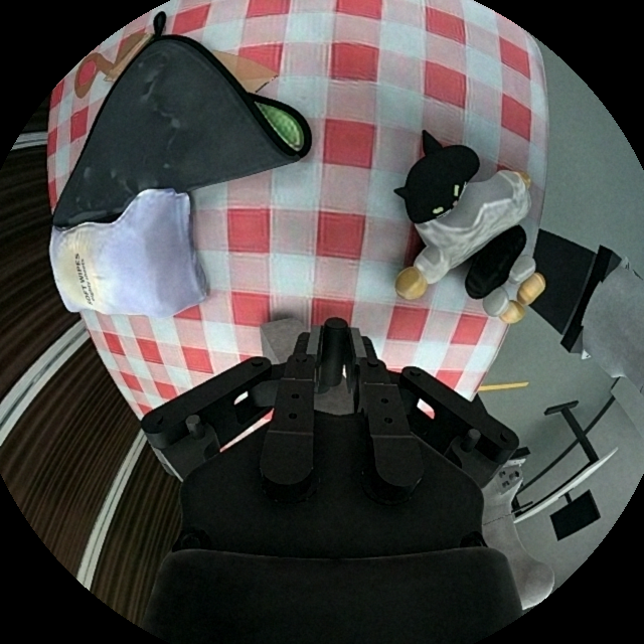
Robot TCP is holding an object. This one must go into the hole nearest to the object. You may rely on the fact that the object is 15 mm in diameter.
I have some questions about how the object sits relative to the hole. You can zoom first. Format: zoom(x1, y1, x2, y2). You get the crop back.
zoom(270, 280, 400, 410)
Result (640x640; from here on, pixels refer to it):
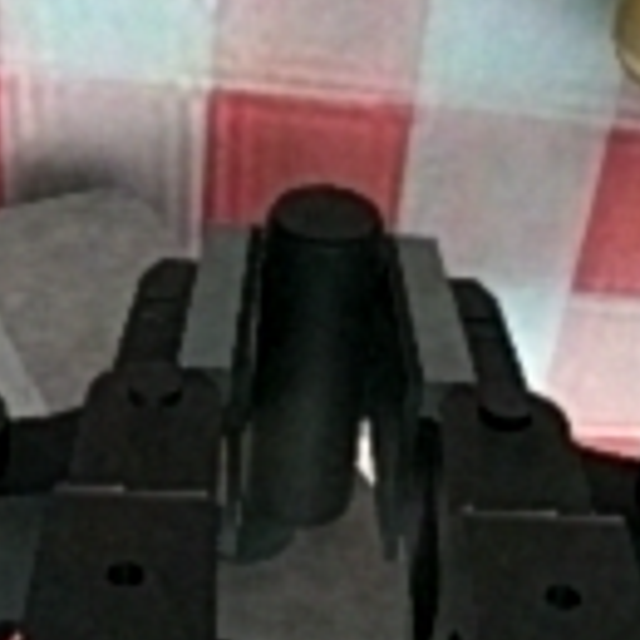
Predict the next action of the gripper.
Move the object 7.6 mm left and 3.9 mm farther from the camera. Then slide it straight in.
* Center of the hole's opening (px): (240, 522)
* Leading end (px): (298, 489)
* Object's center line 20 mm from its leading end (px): (311, 370)
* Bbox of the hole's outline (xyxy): [184, 483, 296, 564]
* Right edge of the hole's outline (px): (296, 526)
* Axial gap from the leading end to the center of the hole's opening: 11.2 mm
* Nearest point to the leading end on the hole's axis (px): (243, 465)
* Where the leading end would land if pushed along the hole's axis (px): (293, 546)
